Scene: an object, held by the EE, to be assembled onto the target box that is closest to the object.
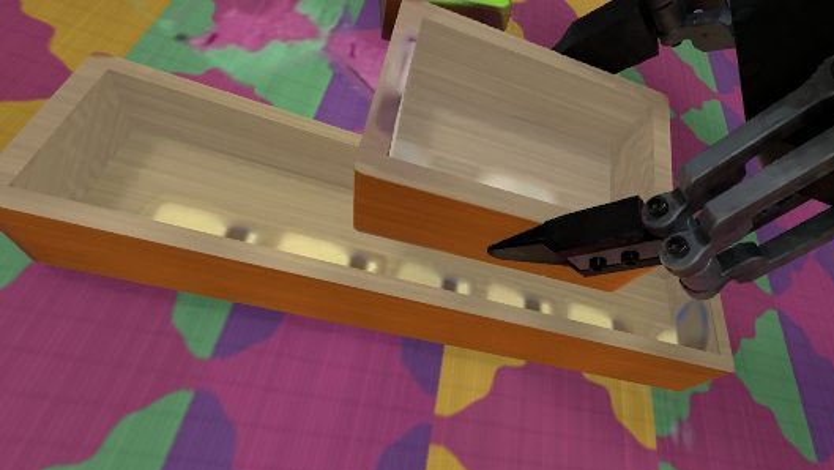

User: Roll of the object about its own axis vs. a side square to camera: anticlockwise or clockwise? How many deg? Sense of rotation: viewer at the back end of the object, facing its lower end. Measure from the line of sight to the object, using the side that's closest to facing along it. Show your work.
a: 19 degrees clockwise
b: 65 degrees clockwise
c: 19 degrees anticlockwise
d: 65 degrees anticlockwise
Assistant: Across its lower end, its midline runs from (374, 147) to (616, 217)
Square to the camera, that would run from (391, 114) to (609, 251)
So it's rolled about 19° anticlockwise
Answer: c

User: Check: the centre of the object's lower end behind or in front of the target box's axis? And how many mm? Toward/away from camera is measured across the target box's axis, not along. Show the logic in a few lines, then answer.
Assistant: Lower end at (504, 185), target box at (452, 229)
Gap along the axis ≈ 22.7 mm
Pushed straight on, it lands at (487, 216)
Its miss has a component of 28.4 px away from the viewer
Scale that way ≈ 1.71 px/mm
Offset = 28.4 / 1.71 = 16.6 mm
Answer: 16.6 mm behind

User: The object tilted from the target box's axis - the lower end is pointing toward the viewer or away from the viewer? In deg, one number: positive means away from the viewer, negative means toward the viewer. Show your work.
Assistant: If it were straight, the object would be seen about 45° from end-on
It's seen about 37° from end-on
Its back end leans 45 - 37 = 8° toward the viewer, so its lower end points away from the viewer
Answer: 8

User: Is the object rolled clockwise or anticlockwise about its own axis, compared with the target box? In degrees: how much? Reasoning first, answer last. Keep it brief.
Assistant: Across its lower end, its midline runs from (374, 147) to (616, 217)
Matched to the target box, that would run from (374, 146) to (616, 218)
So it's rolled about 0°
Answer: 0 degrees
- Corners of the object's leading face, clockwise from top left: (393, 76), (617, 151), (614, 294), (351, 230)
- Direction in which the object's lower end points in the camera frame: [-0.32, 0.32, 0.89]
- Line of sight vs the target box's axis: 37 degrees
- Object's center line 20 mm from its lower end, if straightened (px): (522, 152)
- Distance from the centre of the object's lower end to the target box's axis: 20.0 mm
